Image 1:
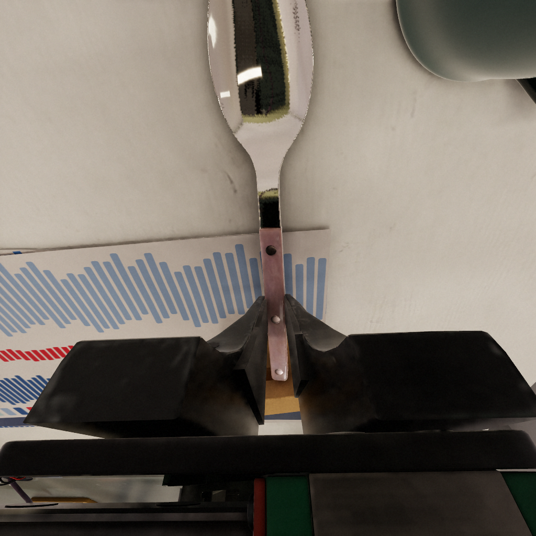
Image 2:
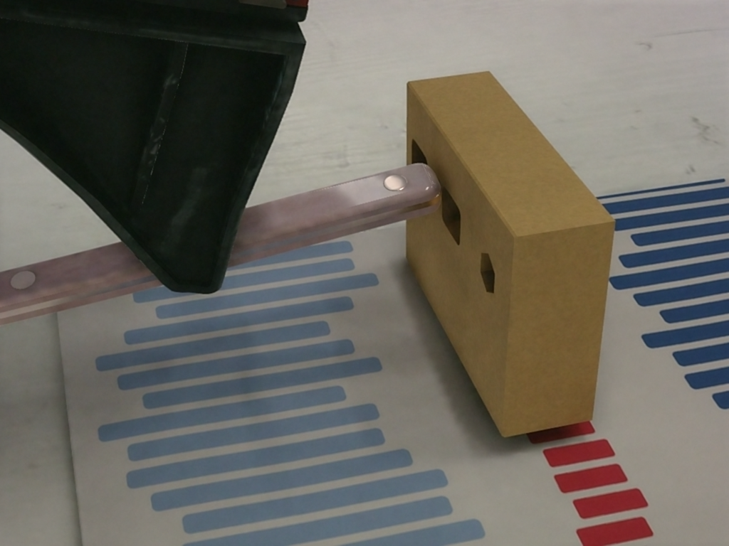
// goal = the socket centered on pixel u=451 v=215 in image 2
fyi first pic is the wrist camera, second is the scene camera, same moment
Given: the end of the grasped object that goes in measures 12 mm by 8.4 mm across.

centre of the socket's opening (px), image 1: (268, 373)
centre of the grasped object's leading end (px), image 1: (280, 377)
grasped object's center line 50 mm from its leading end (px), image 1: (276, 324)
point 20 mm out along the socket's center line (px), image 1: (266, 357)
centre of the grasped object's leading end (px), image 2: (439, 183)
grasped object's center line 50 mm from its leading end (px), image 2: (243, 235)
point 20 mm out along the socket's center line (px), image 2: (371, 227)
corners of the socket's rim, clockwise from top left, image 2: (442, 182), (461, 211), (459, 248), (441, 219)
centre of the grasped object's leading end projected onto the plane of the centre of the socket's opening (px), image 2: (440, 183)
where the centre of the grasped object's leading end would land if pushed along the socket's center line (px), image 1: (280, 378)
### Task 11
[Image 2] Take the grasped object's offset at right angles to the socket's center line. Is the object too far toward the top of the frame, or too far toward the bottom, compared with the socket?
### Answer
Too far toward the top
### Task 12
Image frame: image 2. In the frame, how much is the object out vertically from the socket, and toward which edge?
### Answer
8.1 mm, toward the top edge
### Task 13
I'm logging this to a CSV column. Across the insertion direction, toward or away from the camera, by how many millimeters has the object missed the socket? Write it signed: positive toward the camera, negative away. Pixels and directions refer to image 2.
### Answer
-4.8
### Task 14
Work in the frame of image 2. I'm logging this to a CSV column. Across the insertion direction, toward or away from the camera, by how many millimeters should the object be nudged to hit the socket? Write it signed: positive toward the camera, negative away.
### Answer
4.8
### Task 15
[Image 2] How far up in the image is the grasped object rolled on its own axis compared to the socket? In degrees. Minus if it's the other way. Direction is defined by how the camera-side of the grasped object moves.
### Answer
-11
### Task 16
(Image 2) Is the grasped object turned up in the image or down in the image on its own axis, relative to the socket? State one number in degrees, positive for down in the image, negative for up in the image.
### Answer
11
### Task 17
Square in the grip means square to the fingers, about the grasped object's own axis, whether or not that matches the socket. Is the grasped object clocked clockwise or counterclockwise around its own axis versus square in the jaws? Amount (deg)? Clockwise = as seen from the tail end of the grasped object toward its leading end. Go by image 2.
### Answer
clockwise, 7°
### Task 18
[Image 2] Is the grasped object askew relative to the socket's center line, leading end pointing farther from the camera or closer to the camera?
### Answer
closer
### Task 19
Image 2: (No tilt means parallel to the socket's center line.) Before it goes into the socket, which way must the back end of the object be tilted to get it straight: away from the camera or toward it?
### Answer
The back end must be tilted 6° toward the camera.
